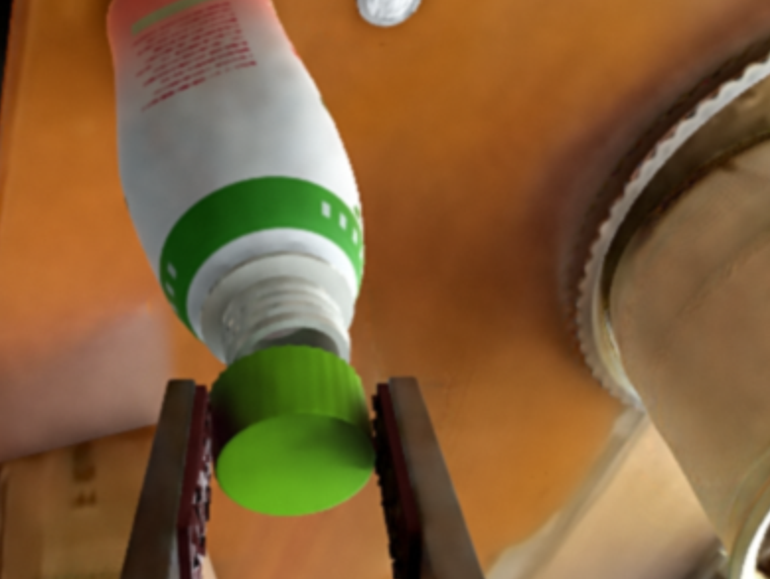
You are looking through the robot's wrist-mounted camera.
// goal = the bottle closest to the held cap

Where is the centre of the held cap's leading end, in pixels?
(284, 401)
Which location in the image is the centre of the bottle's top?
(291, 364)
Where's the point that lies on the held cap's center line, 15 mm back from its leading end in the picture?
(294, 462)
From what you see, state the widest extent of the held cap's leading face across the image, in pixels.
158 px
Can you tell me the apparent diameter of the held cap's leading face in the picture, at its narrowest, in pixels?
107 px
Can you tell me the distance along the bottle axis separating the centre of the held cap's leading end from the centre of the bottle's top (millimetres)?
8.2 mm
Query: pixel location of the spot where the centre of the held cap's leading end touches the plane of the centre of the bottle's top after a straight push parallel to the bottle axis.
(277, 372)
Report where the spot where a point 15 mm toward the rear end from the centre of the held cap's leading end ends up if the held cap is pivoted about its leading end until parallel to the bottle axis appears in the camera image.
(300, 460)
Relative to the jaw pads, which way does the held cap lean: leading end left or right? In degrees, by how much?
left, 6 degrees
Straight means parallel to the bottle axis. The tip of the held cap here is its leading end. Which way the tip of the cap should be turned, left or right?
It should be turned to the left.
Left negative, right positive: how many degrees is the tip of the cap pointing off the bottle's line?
4°
